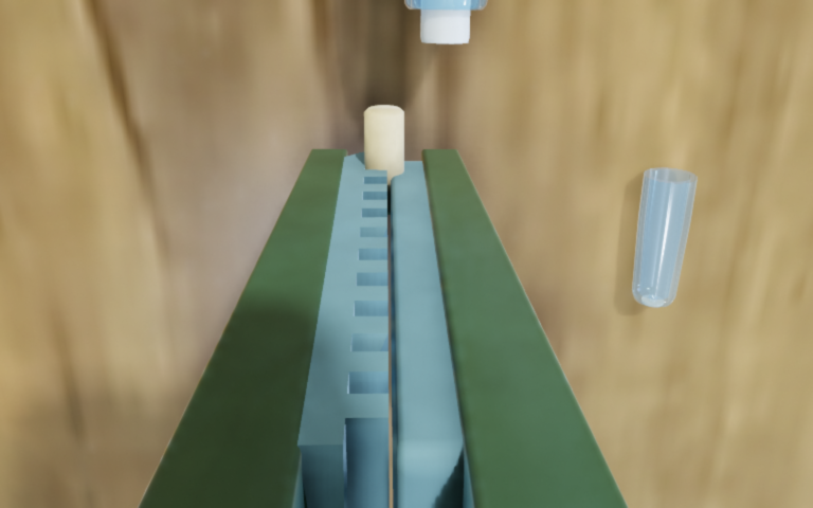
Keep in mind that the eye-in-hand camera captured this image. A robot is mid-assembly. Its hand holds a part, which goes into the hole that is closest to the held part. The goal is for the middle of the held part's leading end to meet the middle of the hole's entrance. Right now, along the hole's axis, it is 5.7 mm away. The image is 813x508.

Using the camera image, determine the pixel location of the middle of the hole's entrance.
[444, 42]
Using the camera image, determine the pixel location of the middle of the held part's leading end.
[384, 109]
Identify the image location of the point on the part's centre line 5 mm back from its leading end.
[384, 163]
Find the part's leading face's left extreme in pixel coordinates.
[363, 109]
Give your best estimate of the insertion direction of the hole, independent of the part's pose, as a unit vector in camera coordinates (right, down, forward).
[0.01, -0.95, -0.31]
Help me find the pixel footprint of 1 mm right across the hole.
11.3
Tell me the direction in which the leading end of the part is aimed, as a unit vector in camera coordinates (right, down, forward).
[0.00, -0.91, -0.41]
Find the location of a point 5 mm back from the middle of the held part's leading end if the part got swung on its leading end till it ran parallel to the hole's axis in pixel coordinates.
[384, 164]
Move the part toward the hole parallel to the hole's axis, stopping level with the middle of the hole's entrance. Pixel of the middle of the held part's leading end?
[383, 43]
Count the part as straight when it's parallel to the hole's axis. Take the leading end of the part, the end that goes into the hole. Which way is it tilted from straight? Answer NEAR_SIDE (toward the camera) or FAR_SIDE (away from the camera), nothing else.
NEAR_SIDE
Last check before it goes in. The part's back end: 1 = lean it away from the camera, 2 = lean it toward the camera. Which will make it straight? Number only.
2
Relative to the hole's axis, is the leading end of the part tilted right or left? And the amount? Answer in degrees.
0 degrees
